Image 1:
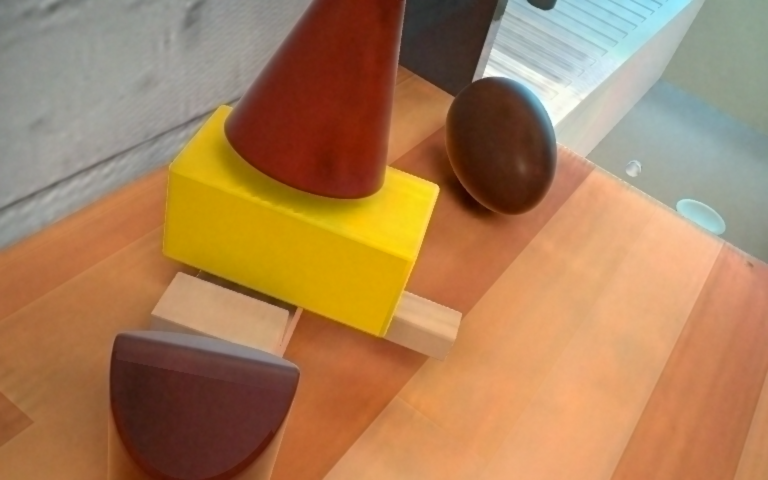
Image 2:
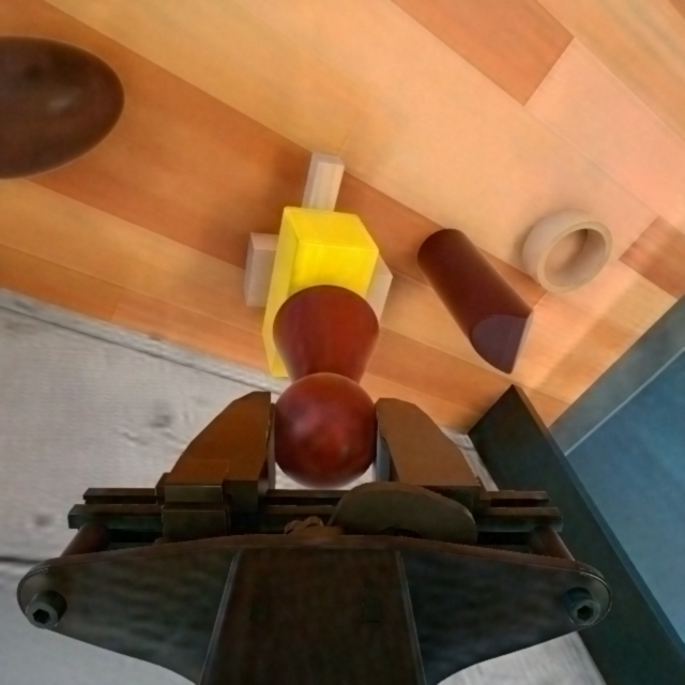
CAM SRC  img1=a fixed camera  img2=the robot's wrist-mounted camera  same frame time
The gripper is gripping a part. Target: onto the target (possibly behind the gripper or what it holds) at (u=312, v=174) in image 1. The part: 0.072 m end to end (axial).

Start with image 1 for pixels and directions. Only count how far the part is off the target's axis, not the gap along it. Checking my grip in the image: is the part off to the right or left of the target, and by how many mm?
Left, 2.9 mm
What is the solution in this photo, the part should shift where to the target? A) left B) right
B
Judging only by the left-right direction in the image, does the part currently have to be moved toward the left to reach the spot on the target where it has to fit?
No
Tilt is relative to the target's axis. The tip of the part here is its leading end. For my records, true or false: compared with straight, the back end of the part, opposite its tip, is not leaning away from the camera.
False
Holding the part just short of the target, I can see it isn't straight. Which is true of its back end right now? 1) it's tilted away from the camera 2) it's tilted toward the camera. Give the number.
1
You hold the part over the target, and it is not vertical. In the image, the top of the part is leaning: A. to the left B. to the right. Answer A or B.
B
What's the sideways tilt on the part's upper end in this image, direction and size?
Right, 7°
